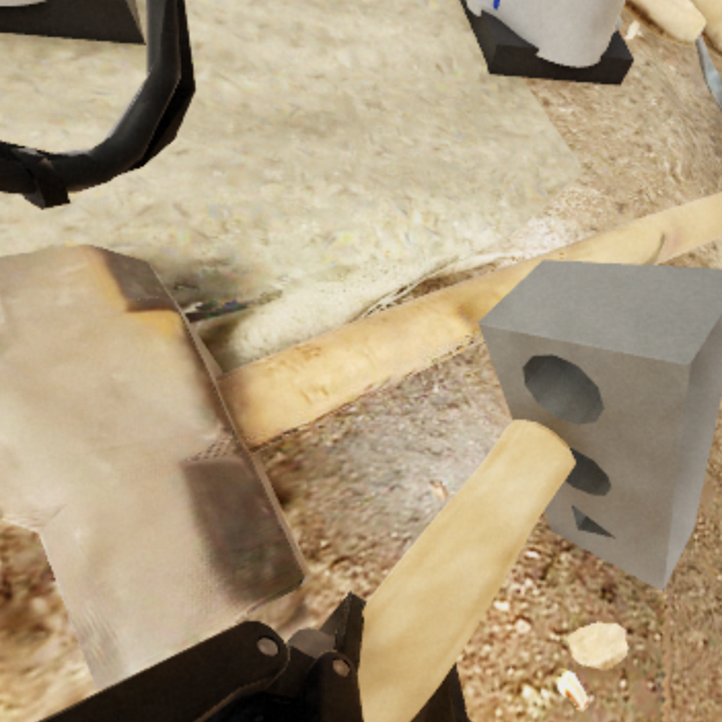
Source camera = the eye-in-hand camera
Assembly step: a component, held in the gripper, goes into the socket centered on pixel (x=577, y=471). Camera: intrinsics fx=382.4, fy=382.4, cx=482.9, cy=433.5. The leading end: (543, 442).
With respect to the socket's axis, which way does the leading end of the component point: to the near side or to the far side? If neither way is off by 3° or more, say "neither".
Near side

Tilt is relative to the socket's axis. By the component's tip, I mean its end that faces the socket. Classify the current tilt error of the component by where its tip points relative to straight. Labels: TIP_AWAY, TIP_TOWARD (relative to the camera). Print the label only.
TIP_TOWARD

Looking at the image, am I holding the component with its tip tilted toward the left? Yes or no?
Yes

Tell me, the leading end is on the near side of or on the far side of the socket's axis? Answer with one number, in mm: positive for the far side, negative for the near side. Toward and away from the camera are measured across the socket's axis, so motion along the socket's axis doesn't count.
-23.3

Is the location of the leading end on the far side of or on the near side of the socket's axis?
Near side

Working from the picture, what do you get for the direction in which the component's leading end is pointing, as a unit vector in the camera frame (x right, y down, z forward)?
[0.58, -0.75, 0.32]

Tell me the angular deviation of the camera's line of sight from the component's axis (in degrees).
67

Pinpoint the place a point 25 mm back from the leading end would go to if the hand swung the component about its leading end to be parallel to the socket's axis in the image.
(509, 486)

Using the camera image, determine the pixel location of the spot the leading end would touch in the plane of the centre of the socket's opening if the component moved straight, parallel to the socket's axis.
(555, 426)
